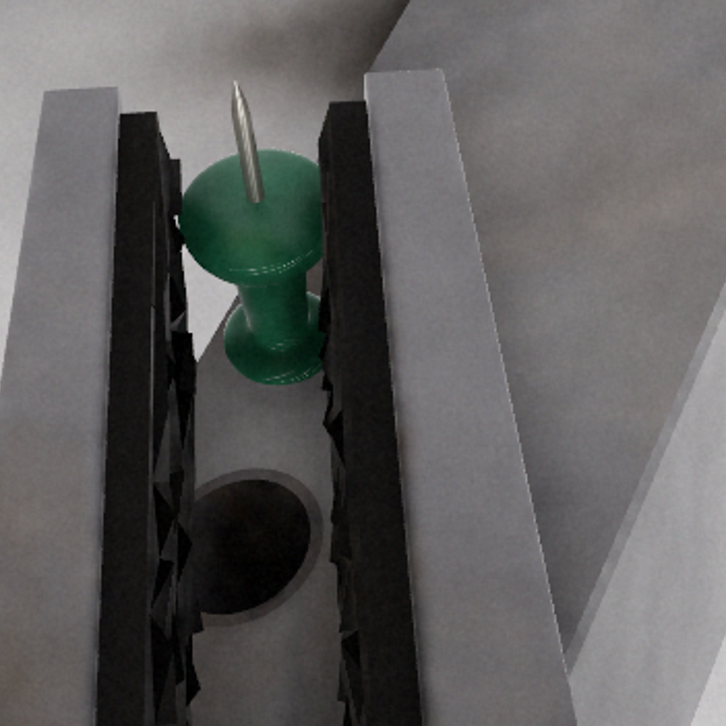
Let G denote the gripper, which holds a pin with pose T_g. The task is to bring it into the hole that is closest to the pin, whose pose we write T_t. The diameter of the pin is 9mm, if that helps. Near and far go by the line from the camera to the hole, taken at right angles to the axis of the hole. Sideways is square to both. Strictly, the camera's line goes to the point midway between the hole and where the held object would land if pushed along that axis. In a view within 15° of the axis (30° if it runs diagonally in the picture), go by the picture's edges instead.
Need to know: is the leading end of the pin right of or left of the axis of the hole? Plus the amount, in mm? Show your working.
Leading end at (281, 340), hole at (236, 545)
Gap along the axis ≈ 14.8 mm
Pushed straight in, it lands at (359, 475)
Its miss has a component of 141.4 px right
Scale that way ≈ 15.12 px/mm
Offset = 141.4 / 15.12 = 9.4 mm
Answer: 9.4 mm right
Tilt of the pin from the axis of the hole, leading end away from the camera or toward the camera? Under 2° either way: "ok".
away
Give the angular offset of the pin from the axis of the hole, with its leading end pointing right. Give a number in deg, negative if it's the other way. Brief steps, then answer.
Leading end at (281, 340)
20 mm back along its center line: (238, 108)
If it were straight, that would be at (150, 110)
The difference has a component of 73.4 px right
At about 19.15 px/mm, that's 73.4 / 19.15 = 3.8 mm
Its tail end leans asin(3.8 / 20) = 11° that way, so its leading end points left
Answer: -11
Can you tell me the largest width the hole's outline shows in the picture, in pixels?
156
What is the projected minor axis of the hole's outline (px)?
122
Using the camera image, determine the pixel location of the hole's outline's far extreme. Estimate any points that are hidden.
(206, 493)
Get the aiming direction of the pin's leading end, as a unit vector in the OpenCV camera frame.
[0.16, 0.63, 0.76]
